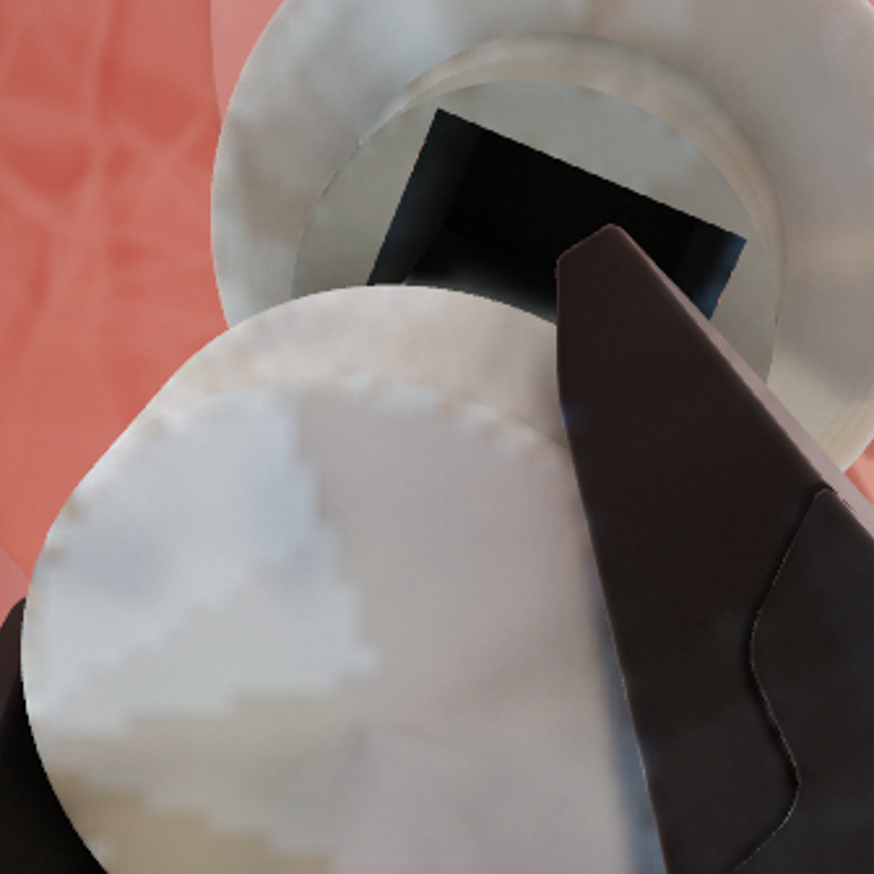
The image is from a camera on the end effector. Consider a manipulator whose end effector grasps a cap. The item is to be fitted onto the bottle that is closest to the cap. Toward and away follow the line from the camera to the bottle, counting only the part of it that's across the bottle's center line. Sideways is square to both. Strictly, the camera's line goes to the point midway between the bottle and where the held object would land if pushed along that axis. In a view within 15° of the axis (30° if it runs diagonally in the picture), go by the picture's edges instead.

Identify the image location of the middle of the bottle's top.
[526, 321]
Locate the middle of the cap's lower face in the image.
[415, 593]
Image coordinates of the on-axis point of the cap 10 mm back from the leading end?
[378, 677]
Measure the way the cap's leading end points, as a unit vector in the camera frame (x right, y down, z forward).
[0.24, -0.31, 0.92]
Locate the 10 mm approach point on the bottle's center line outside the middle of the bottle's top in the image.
[507, 364]
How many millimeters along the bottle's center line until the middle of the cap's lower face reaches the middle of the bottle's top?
12 mm
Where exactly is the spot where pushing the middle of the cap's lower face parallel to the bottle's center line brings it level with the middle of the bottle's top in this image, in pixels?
[444, 524]
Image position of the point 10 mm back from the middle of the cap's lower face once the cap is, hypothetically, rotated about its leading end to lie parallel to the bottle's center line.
[385, 663]
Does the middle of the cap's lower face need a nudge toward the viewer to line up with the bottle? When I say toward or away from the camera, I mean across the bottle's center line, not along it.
Yes
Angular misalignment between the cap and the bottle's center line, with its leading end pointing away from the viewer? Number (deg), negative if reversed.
-5.7
